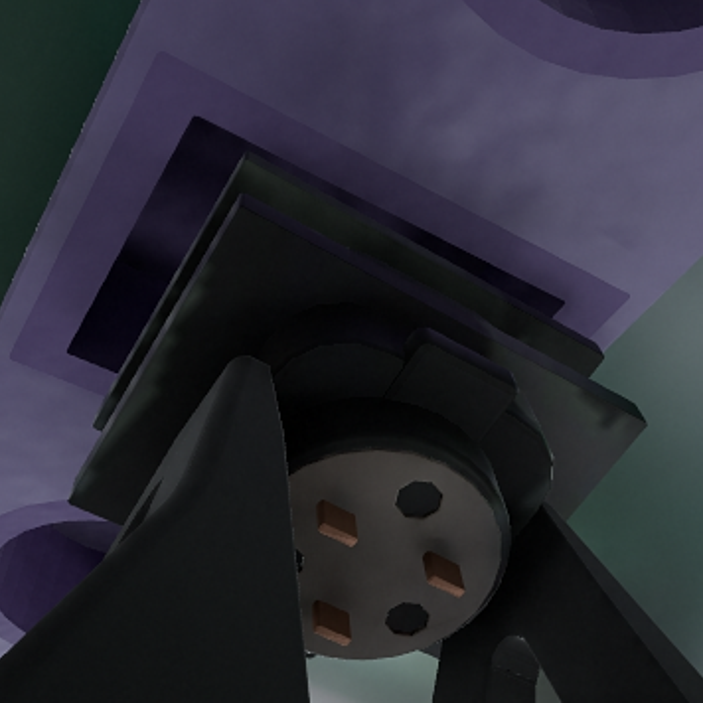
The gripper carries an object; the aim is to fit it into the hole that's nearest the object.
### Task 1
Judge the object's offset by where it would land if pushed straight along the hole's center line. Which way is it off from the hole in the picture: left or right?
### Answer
Right

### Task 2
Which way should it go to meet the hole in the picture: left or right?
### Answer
Left

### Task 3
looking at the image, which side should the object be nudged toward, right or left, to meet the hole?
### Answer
left

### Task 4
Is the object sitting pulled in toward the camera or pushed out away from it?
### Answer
Pushed out away from the camera, 1.4 mm.

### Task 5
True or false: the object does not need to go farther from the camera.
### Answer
True

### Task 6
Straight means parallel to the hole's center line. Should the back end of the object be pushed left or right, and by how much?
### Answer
Left, 4°

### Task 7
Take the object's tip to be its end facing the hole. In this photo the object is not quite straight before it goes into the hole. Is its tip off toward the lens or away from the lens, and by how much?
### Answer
Away from the lens, 14°

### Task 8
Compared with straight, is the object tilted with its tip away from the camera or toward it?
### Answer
It's tilted with its tip away from the camera.

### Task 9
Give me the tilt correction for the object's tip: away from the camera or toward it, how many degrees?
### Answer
Toward the camera, 14°
